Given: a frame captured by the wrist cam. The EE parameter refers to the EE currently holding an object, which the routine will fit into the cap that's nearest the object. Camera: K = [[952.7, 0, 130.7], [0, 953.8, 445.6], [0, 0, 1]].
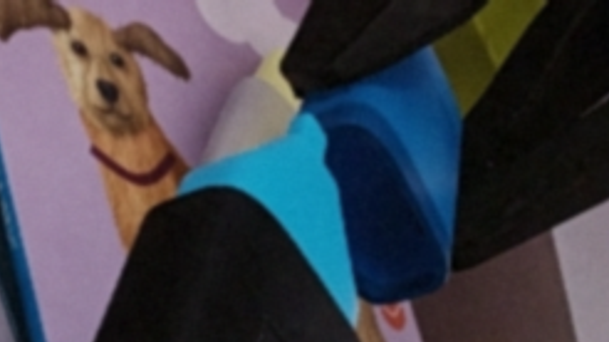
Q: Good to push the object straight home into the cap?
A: Not yet. Tilt the object's back end 6 degrees toward the camera, pivoting on its leading end. Move the object 8.9 mm right and 14.2 mm away from the camera. Then slide it straight in.
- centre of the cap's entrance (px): (365, 221)
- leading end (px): (311, 125)
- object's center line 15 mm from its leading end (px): (281, 222)
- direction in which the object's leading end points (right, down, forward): [0.29, -0.81, 0.51]
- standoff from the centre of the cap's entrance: 4.5 mm
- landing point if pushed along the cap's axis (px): (318, 102)
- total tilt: 6 degrees
